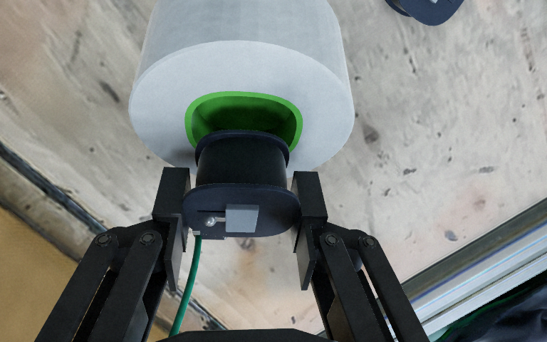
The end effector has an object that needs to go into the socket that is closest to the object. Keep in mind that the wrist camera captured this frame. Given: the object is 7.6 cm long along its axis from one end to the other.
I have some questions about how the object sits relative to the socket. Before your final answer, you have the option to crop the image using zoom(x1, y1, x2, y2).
zoom(90, 32, 400, 342)
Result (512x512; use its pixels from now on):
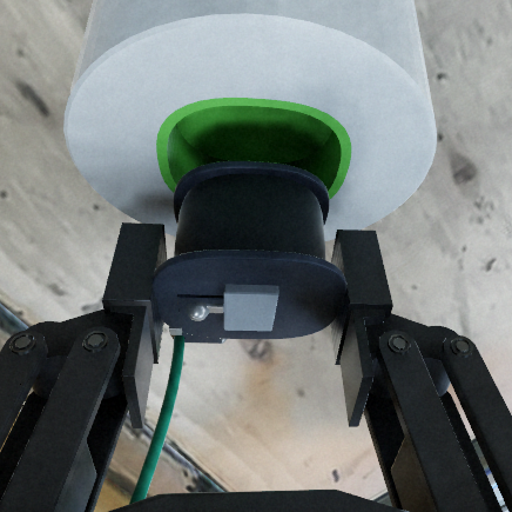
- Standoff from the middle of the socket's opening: 3.1 mm

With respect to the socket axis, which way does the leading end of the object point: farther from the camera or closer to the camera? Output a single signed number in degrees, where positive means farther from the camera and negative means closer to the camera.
2

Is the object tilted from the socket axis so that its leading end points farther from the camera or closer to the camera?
Farther

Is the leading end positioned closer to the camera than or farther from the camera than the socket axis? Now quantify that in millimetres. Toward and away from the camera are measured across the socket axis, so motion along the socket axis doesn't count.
Farther, 10.6 mm

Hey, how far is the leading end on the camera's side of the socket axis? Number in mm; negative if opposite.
-10.6
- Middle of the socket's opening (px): (254, 165)
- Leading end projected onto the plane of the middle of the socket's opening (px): (252, 195)
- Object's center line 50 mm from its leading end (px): (245, 469)
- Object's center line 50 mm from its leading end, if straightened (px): (243, 470)
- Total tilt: 2 degrees
